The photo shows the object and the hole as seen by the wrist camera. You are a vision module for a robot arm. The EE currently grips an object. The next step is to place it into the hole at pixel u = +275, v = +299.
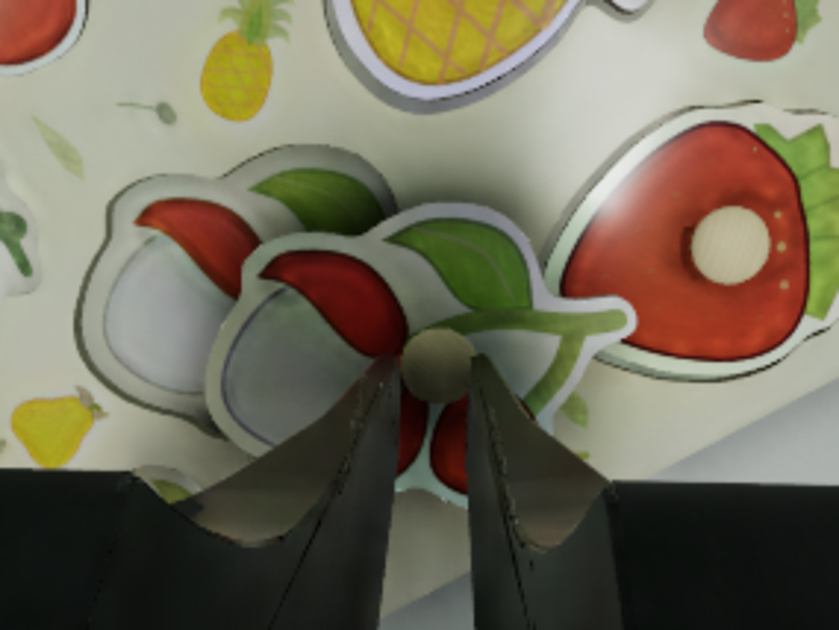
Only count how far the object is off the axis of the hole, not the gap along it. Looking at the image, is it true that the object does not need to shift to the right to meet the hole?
Yes
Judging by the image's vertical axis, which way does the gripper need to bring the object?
Up
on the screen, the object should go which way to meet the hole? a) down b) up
b
